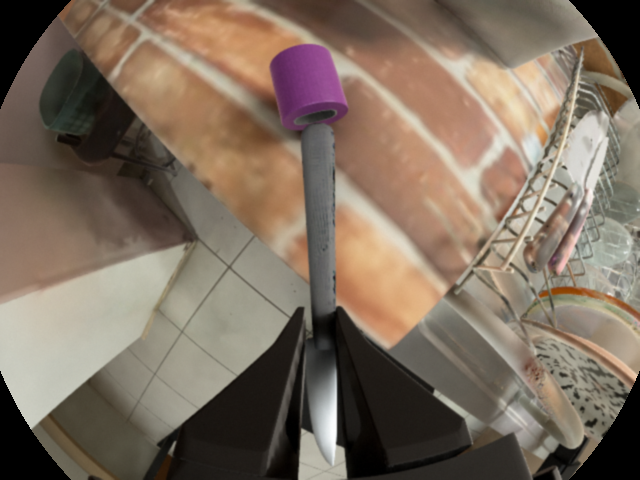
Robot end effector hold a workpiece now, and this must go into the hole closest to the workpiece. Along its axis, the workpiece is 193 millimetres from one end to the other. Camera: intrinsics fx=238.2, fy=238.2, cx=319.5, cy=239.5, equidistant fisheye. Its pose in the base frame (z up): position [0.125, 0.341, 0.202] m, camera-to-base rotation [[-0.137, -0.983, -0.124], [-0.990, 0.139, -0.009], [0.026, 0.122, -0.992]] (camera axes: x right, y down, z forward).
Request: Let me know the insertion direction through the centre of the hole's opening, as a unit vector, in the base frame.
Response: [1.00, 0.10, 0.00]
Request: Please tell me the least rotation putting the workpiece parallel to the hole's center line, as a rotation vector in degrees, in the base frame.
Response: [1, -7, 12]
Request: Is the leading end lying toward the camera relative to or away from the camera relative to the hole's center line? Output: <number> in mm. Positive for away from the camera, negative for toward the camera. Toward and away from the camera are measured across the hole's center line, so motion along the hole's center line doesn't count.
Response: -0.4
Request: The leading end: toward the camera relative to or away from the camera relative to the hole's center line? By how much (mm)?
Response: toward, 0.4 mm
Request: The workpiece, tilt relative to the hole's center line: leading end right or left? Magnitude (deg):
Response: right, 11°
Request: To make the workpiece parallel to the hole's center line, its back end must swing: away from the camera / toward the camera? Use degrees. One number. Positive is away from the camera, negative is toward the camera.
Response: 8
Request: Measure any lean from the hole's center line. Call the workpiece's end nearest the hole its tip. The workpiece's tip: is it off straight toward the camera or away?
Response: Away, by 8°.
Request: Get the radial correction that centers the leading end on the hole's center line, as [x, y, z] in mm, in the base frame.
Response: [0.0, -0.1, -0.4]
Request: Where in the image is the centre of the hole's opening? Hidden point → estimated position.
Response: [315, 117]
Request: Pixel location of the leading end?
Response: [317, 124]
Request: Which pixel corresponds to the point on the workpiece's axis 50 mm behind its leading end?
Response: [320, 233]
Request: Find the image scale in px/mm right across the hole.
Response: 2.2
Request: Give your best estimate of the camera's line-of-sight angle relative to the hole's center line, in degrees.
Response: 68°
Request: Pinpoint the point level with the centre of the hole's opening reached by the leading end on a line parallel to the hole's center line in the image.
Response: [315, 117]
